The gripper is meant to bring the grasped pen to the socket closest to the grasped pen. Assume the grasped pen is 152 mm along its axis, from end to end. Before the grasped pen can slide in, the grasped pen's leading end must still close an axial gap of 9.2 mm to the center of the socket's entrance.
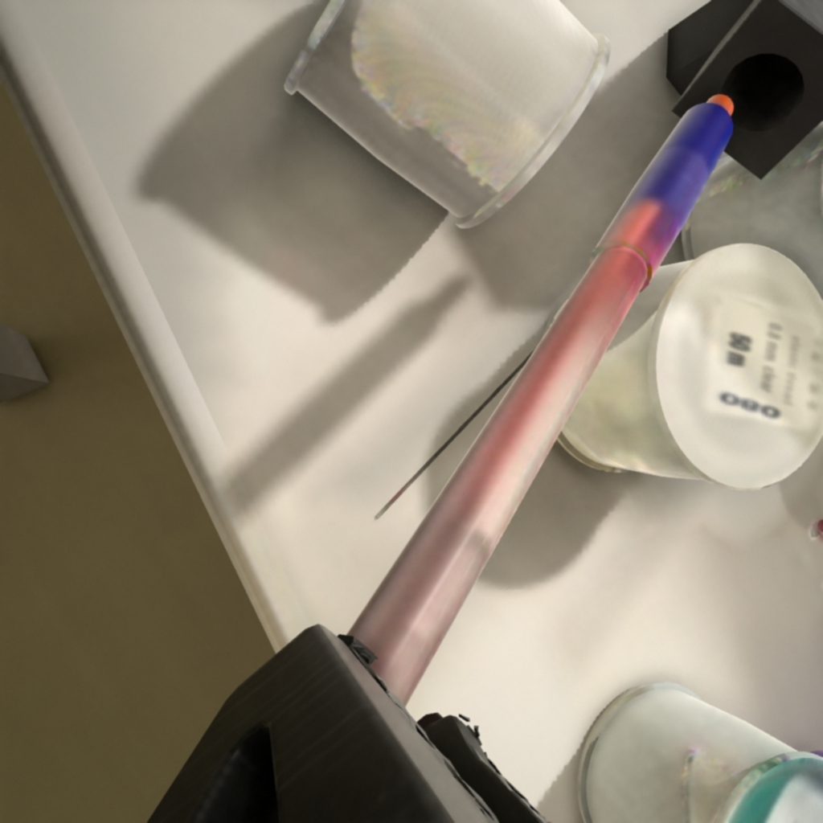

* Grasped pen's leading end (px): [720, 105]
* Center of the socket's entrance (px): [761, 93]
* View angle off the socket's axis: 22°
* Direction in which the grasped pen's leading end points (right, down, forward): [0.49, -0.65, 0.58]
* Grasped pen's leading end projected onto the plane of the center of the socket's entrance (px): [731, 87]
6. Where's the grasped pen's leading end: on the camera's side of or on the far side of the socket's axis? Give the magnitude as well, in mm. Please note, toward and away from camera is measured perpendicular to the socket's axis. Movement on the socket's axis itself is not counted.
1 mm to the far side
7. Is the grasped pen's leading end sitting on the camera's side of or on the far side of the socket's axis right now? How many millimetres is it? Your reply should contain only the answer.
1 mm to the far side
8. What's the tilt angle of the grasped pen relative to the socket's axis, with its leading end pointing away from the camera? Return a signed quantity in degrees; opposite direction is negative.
1
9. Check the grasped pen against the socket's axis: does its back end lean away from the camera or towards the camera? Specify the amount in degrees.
1° towards
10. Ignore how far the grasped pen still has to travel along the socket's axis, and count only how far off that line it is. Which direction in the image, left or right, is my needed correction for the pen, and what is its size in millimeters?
Right, 6 mm
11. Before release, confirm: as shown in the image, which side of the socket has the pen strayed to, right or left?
Left
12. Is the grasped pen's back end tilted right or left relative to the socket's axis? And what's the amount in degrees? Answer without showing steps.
0°
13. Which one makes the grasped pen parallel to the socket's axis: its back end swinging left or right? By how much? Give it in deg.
0°
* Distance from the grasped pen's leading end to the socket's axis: 6 mm
